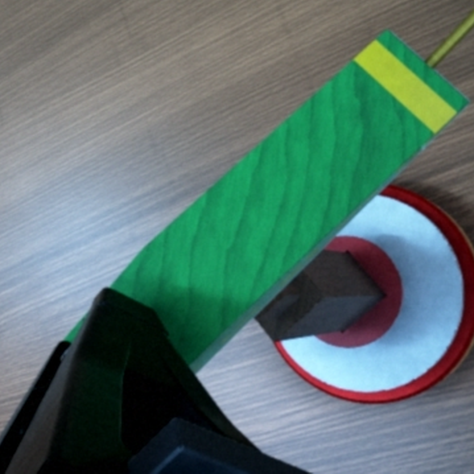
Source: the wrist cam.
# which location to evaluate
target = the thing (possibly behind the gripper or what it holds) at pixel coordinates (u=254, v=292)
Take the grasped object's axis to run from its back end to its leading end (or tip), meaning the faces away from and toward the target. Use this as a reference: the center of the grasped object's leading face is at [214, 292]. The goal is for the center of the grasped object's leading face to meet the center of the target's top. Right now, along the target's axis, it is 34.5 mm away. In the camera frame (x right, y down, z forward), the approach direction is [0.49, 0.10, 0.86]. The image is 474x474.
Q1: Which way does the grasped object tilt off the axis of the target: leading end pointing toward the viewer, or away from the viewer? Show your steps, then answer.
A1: Leading end at [214, 292]
30 mm back along its center line: [171, 317]
If it were straight, that would be at [164, 292]
The difference has a component of 5.8 px toward the viewer
At about 3.27 px/mm, that's 5.8 / 3.27 = 1.8 mm
Its back end leans asin(1.8 / 30) = 3° that way, so its leading end points away from the viewer
Answer: Away

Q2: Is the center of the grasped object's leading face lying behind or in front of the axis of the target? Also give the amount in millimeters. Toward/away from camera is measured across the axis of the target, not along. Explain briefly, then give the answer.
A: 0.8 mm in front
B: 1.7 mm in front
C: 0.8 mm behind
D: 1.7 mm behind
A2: Leading end at [214, 292], target at [254, 292]
Gap along the axis ≈ 34.5 mm
Pushed straight on, it lands at [259, 292]
Its miss has a component of 4.6 px toward the viewer
Scale that way ≈ 2.71 px/mm
Offset = 4.6 / 2.71 = 1.7 mm
Answer: B
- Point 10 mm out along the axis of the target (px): [242, 292]
